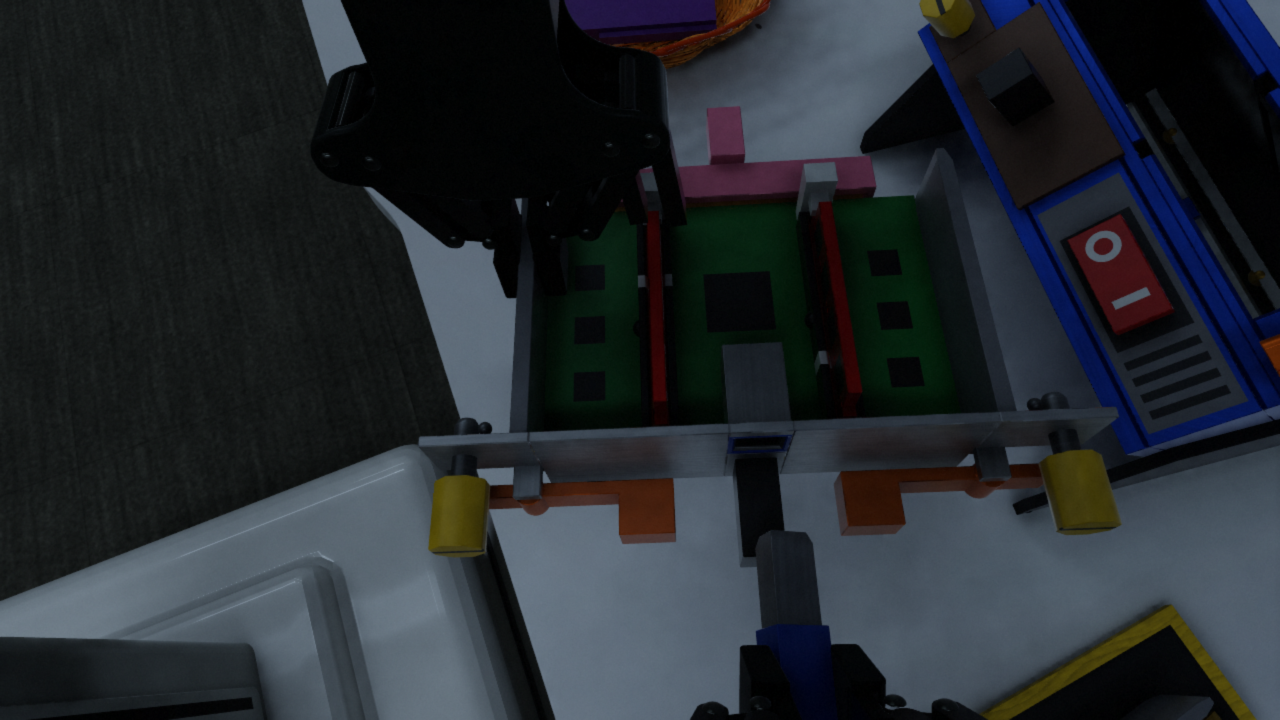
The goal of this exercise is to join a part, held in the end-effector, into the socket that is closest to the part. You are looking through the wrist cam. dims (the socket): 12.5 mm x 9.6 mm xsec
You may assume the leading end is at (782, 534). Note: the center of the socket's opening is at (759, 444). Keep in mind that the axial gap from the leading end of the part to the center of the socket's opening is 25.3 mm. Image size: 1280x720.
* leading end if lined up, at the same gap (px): (767, 536)
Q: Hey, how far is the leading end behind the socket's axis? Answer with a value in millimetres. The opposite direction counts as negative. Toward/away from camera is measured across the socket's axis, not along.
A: -2.0
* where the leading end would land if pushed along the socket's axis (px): (773, 441)
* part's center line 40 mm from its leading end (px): (799, 704)
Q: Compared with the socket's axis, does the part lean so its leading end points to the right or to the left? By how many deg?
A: 0°
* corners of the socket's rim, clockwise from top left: (736, 439), (785, 437), (781, 450), (734, 451)
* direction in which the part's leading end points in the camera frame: [-0.01, -0.90, 0.45]
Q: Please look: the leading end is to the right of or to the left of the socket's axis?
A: right
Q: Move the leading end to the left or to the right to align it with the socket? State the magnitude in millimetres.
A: left, 3.9 mm
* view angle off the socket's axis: 71°
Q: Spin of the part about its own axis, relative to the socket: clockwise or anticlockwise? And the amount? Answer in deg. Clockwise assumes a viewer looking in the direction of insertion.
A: clockwise, 21°
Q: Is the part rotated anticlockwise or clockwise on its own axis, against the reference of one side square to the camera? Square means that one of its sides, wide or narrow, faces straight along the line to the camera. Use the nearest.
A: clockwise
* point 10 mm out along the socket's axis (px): (762, 480)
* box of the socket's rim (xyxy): [734, 437, 785, 451]
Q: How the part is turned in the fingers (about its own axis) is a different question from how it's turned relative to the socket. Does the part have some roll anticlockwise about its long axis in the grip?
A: no
